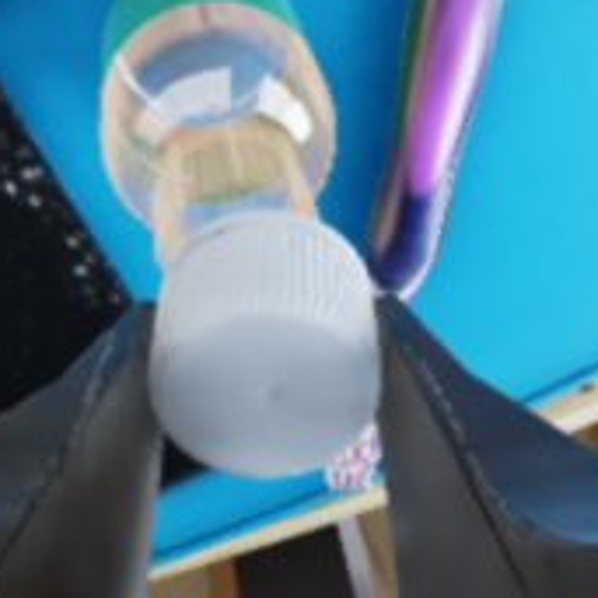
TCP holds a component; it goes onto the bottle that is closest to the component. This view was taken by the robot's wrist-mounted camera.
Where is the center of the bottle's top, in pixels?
(242, 254)
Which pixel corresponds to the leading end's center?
(265, 300)
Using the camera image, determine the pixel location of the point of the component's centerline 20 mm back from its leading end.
(264, 383)
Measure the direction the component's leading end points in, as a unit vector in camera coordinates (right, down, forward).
[-0.01, -0.43, 0.90]
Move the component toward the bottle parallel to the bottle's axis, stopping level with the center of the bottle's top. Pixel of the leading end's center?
(261, 280)
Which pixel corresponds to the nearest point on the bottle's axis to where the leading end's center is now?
(246, 274)
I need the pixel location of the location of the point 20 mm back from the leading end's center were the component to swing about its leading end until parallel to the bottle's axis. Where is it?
(285, 385)
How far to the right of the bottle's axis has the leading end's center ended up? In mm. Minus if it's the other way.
1.9
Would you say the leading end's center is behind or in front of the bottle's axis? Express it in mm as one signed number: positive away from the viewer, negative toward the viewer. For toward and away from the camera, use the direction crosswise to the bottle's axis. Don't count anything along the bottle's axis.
5.5
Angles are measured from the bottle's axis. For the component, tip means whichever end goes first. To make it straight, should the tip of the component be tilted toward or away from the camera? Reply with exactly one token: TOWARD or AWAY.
TOWARD
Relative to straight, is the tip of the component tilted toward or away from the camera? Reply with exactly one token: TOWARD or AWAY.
AWAY
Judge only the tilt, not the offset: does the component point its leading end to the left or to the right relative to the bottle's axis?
right
